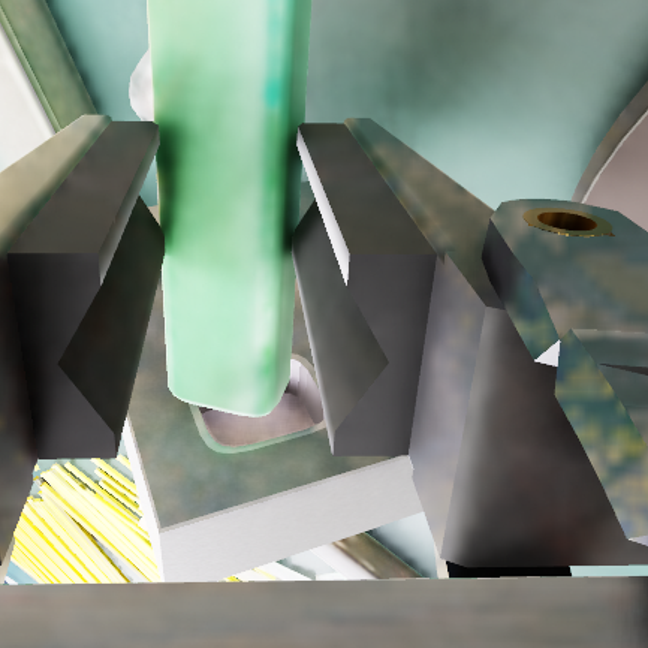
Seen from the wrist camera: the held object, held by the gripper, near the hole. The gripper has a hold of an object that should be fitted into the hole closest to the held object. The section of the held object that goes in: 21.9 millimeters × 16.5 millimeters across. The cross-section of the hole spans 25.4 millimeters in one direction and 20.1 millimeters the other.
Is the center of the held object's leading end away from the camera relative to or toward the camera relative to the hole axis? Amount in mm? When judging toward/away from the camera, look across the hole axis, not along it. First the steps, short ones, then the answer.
Leading end at [230, 388], hole at [260, 400]
Gap along the axis ≈ 7.7 mm
Pushed straight in, it lands at [229, 414]
Its miss has a component of 15.2 px toward the camera
Scale that way ≈ 3.73 px/mm
Offset = 15.2 / 3.73 = 4.1 mm
=> 4.1 mm toward

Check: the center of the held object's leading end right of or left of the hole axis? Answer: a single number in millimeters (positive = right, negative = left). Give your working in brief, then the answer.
Leading end at [230, 388], hole at [260, 400]
Gap along the axis ≈ 7.7 mm
Pushed straight in, it lands at [229, 414]
Its miss has a component of 30.1 px left
Scale that way ≈ 4.88 px/mm
Offset = 30.1 / 4.88 = 6.2 mm
=> -6.2

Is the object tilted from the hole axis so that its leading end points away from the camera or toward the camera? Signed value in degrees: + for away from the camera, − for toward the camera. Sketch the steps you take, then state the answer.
If it were straight, the object would be seen about 43° from end-on
It's seen about 53° from end-on
Its rear end leans 53 - 43 = 10° away from the camera, so its leading end points toward the camera
=> -10

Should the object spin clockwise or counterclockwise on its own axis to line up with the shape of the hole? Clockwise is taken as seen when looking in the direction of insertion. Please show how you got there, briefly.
Across its leading end, its midline runs from [180, 377] to [282, 400]
Matched to the hole, that would run from [177, 399] to [280, 378]
So it's rolled about 39° clockwise
=> counterclockwise

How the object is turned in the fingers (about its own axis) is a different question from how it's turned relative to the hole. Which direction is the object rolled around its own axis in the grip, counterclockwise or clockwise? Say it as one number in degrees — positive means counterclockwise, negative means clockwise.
-20

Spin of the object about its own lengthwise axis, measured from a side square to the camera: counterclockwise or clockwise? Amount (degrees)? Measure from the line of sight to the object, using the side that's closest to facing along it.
20 deg clockwise
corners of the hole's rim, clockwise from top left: [187, 380], [298, 353], [336, 420], [216, 453]
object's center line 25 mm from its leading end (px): [230, 275]
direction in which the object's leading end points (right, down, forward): [-0.02, 0.88, 0.48]
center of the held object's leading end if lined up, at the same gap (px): [261, 374]
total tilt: 10 deg
